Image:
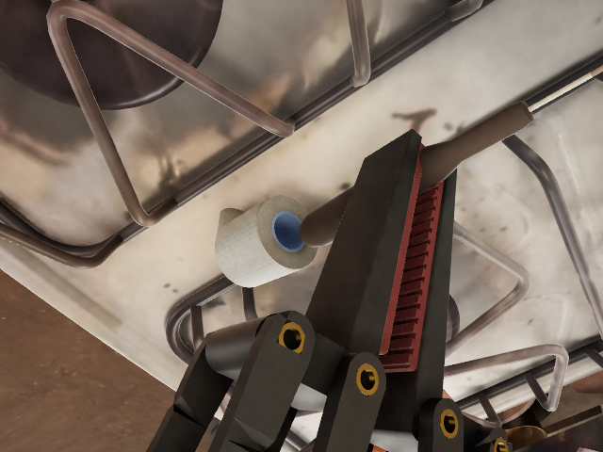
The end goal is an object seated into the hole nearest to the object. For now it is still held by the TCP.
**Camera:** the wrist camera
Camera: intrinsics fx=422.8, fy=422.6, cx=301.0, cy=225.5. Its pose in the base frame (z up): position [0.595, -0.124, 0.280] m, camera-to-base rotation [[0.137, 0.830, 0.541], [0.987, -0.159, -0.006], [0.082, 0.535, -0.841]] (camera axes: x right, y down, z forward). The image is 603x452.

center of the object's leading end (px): [308, 234]
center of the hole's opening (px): [289, 231]
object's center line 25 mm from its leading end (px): [348, 211]
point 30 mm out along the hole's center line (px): [335, 208]
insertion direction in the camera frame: [-0.64, 0.31, 0.71]
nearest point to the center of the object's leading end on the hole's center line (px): [307, 222]
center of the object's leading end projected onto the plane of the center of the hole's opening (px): [290, 242]
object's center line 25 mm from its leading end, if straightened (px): [351, 214]
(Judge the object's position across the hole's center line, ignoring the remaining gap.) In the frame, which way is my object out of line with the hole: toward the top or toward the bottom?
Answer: bottom
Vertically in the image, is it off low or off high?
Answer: Low
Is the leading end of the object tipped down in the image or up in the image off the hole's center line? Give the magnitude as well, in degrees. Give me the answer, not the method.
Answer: down, 3°
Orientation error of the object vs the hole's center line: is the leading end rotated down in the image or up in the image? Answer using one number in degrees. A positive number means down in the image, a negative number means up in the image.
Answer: 3
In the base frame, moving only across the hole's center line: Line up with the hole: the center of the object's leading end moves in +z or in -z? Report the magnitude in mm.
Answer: -z, 4 mm
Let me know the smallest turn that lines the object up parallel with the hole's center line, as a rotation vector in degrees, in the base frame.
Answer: [0, 2, -3]
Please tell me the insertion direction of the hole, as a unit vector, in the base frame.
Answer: [0.55, -0.68, -0.48]
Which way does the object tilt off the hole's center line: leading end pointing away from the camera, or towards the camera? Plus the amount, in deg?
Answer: away, 1°
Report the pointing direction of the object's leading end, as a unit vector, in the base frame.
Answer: [0.60, -0.65, -0.46]
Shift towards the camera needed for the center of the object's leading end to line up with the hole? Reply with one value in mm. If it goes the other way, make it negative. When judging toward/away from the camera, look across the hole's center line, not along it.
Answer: -2
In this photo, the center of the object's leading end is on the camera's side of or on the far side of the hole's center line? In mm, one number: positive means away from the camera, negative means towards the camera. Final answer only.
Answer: -2
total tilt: 3°
